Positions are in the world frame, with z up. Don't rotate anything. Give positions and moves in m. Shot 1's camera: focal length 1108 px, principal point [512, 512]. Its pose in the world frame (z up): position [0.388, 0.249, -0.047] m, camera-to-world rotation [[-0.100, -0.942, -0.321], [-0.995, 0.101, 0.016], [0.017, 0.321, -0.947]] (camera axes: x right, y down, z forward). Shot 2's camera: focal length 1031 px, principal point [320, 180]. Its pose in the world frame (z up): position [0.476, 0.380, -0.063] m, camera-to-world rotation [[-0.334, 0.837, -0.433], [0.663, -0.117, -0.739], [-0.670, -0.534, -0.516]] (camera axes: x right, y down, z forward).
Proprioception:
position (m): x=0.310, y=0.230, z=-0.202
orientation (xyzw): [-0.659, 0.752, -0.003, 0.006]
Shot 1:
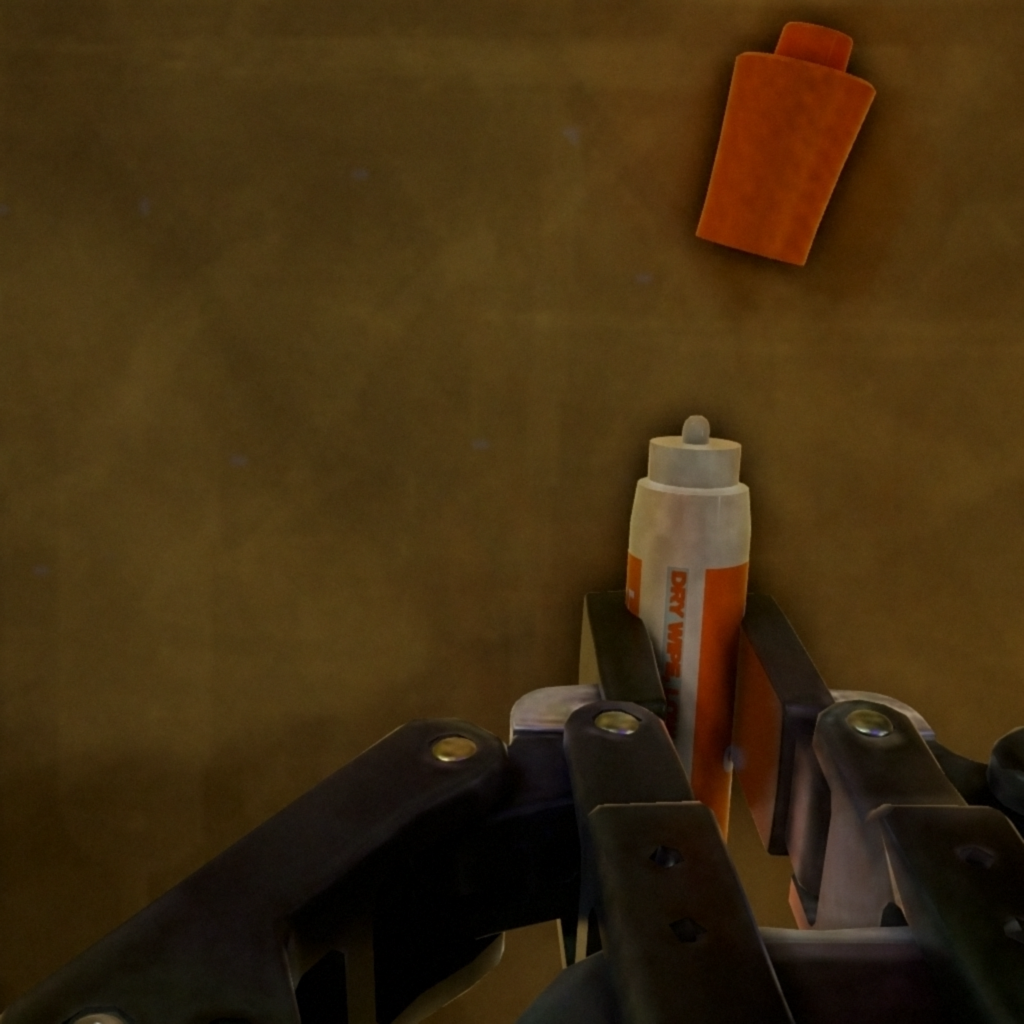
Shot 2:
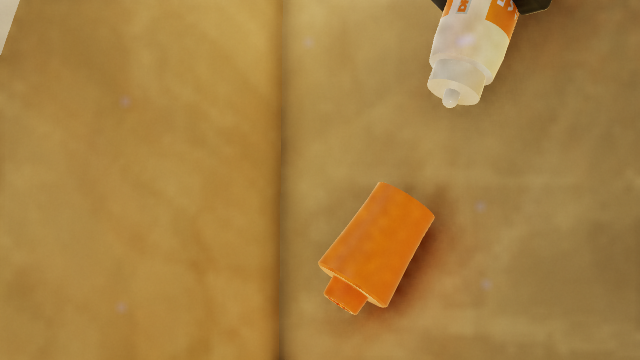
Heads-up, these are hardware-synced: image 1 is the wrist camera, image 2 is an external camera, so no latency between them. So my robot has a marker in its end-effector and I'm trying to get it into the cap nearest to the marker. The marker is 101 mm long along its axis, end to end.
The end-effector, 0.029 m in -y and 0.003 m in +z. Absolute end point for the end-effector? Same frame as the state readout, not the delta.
x=0.310, y=0.201, z=-0.199
